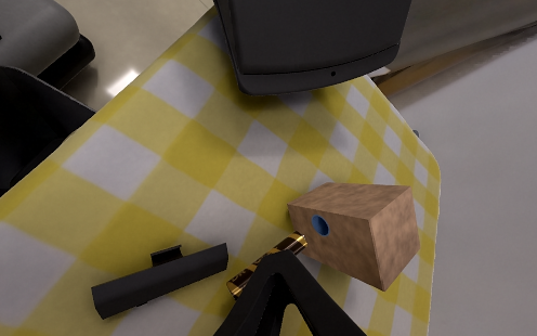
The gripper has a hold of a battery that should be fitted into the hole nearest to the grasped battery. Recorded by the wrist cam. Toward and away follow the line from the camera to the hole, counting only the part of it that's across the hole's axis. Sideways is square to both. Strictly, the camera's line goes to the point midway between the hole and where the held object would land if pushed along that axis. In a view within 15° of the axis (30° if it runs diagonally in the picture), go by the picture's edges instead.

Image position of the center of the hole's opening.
(320, 225)
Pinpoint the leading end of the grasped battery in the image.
(303, 237)
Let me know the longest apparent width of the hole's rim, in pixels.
22 px
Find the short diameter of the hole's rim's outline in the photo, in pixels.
12 px
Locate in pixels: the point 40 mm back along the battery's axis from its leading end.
(239, 286)
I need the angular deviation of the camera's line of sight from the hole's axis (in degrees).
54 degrees
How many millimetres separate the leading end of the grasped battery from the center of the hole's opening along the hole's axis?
12.6 mm
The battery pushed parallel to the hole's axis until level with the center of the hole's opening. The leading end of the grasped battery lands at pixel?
(318, 226)
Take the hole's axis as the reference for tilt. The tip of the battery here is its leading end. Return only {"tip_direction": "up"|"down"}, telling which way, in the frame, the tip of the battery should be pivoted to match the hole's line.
{"tip_direction": "down"}
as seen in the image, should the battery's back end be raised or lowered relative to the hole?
it should be raised.
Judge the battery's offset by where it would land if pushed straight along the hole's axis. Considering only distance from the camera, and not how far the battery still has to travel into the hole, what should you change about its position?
Move it closer to the camera
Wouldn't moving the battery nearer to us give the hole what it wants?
Yes
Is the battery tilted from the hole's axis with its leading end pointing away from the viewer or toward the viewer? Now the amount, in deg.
toward, 13 degrees
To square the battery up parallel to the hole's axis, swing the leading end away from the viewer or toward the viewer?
away
